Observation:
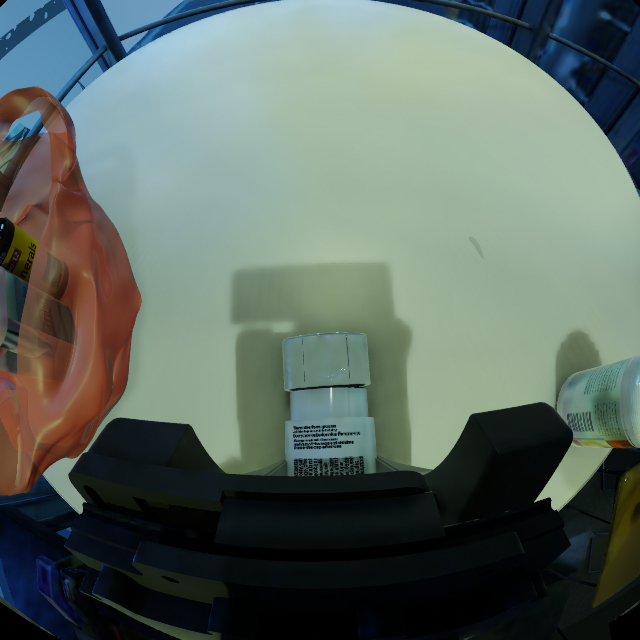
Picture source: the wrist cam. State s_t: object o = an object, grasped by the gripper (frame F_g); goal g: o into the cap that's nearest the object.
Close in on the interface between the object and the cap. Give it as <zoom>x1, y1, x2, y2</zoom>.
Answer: <zoom>250, 370, 410, 530</zoom>
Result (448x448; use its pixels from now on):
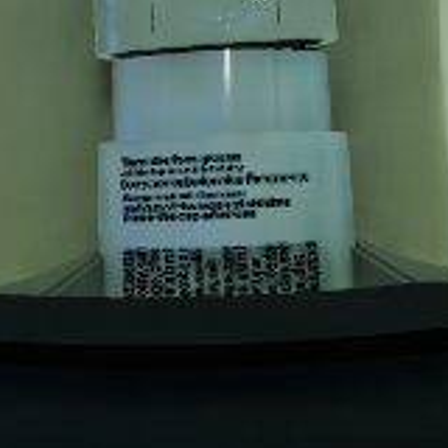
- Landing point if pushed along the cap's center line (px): x=219, y=49
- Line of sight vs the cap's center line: 86°
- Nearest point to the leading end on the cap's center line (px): x=218, y=64
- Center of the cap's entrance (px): x=217, y=49
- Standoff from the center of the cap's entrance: 3 mm
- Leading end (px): x=220, y=64
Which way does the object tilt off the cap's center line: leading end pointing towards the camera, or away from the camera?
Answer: Away
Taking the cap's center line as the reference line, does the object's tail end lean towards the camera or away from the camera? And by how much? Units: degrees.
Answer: Towards, 9°
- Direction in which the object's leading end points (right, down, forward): [-0.03, -0.90, 0.43]
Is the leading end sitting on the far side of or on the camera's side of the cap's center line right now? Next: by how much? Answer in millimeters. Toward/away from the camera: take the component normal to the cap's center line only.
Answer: Unclear from this view: somewhere between 12 mm to the camera's side and 16 mm to the far side. I'd look again from closer, or from another side.
